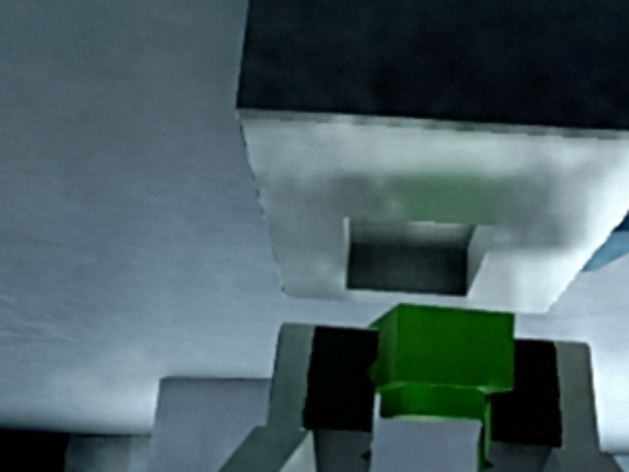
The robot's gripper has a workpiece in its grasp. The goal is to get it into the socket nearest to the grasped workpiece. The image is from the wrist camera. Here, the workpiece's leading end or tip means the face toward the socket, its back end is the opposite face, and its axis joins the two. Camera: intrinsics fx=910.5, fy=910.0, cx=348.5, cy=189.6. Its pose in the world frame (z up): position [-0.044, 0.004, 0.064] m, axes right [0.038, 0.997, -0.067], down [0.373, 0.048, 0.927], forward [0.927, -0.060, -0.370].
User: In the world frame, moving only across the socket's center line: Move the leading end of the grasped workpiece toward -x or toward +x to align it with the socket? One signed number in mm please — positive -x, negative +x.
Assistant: 1
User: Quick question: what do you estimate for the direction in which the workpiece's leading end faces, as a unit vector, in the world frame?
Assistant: [-0.10, 0.00, -0.99]
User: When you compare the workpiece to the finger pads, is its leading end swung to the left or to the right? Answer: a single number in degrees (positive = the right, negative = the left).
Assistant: -1
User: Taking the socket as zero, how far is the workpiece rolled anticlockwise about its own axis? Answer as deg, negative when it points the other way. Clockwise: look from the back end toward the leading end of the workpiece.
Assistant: -9
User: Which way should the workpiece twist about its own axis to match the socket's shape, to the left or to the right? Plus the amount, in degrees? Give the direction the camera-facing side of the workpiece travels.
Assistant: left, 9 degrees
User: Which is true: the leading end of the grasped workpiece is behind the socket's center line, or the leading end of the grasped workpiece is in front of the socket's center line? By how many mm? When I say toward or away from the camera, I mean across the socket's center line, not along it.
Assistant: behind, 1 mm
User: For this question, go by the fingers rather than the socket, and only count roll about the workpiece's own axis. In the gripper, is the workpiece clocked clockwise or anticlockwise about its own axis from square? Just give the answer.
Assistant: clockwise
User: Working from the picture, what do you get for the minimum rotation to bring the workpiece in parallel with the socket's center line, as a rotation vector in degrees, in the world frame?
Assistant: [0, -6, 0]
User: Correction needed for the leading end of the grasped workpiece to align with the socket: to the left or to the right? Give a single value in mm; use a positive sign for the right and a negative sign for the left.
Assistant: -3
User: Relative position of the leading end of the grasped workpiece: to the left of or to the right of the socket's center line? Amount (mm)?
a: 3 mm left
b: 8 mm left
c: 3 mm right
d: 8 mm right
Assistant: c
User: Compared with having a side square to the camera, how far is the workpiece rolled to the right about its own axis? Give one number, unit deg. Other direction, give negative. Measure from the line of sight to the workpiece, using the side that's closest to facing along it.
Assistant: 13
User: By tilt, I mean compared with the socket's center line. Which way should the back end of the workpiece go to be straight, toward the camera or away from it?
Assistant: Toward the camera, by 6°.
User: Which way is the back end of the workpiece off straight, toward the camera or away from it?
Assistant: Away from the camera, by 6°.
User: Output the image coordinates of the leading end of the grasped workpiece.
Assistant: (431, 321)
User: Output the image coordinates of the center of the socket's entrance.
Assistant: (412, 261)
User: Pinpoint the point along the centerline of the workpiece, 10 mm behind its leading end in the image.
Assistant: (428, 390)
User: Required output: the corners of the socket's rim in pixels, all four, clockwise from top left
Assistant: (343, 216), (498, 226), (466, 297), (345, 289)
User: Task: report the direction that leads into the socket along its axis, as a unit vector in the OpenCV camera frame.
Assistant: [0.07, -0.93, 0.37]
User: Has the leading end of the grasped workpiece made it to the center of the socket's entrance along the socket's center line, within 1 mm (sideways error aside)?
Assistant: no
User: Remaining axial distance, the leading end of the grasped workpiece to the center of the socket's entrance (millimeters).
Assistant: 9 mm
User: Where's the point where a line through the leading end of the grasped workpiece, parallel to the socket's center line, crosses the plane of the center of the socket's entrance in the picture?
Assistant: (433, 265)
